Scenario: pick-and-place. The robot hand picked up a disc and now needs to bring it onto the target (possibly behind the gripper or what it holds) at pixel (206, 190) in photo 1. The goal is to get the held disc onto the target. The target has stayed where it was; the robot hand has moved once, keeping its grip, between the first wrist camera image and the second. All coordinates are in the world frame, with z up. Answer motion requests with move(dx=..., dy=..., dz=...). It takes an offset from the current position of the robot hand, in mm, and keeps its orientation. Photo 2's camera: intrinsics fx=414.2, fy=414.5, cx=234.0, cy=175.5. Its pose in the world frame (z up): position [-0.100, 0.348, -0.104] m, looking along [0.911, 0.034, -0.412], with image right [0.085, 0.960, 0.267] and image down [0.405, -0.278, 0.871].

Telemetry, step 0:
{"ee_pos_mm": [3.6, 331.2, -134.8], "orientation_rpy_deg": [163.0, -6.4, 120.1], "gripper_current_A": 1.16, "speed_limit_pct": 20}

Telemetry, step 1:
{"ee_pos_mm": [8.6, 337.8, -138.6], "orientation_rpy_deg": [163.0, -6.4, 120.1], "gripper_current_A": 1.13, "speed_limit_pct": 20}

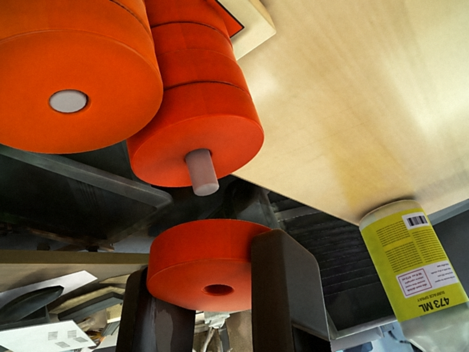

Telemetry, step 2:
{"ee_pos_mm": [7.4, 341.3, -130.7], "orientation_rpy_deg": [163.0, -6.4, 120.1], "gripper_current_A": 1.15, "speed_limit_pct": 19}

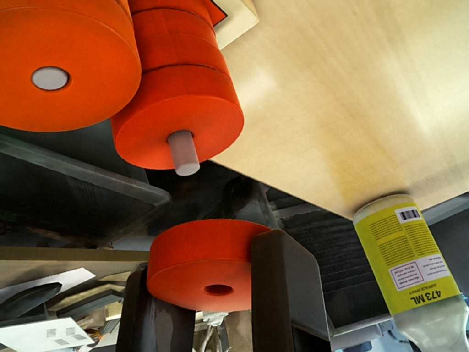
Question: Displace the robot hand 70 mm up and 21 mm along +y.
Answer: move(dx=0.0, dy=21.0, dz=70.0)
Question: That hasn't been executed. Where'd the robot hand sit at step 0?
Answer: [3.6, 331.2, -134.8]
